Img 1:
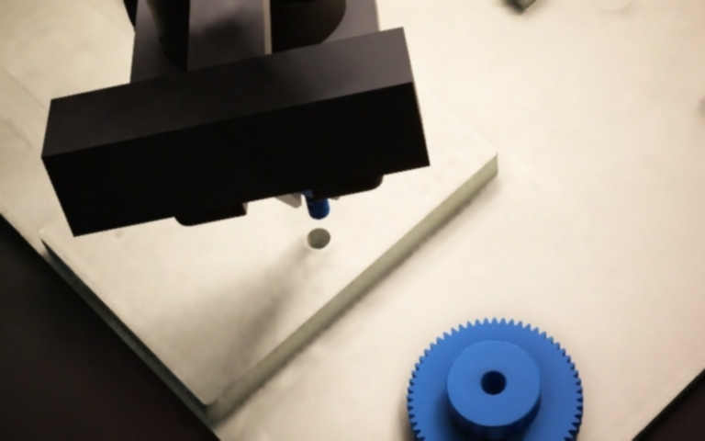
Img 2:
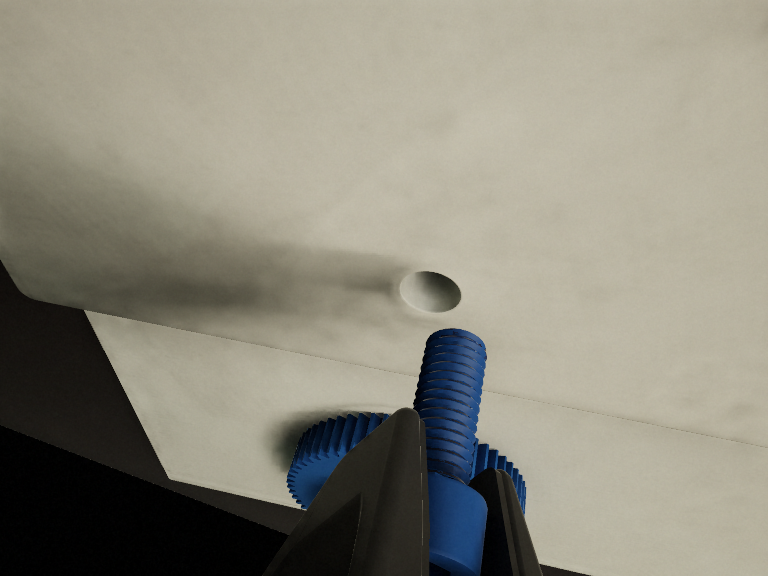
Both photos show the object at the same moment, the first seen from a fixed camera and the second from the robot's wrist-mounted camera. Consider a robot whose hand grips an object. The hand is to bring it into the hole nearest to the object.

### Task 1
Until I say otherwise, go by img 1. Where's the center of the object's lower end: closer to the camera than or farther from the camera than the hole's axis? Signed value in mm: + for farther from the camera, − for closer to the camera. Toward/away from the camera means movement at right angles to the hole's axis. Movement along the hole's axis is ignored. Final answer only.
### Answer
+5.0

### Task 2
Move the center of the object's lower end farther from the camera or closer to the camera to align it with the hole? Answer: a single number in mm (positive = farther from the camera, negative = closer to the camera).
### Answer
-5.0
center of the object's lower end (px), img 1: (319, 210)
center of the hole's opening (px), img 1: (318, 238)
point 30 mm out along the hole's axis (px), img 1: (307, 196)
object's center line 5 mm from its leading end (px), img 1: (317, 204)
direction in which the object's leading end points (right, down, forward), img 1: [0.10, 0.49, 0.86]
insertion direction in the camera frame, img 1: [0.12, 0.51, 0.85]
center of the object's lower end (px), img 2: (456, 347)
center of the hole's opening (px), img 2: (430, 293)
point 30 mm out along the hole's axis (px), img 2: (388, 483)
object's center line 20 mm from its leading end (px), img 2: (431, 491)
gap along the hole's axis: 10.8 mm
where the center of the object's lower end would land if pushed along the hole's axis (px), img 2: (466, 286)
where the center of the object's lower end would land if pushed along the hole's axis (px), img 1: (323, 225)

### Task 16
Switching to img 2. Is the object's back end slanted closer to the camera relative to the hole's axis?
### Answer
no

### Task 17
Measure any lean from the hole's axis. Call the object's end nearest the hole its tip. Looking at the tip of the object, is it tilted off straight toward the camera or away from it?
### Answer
Toward
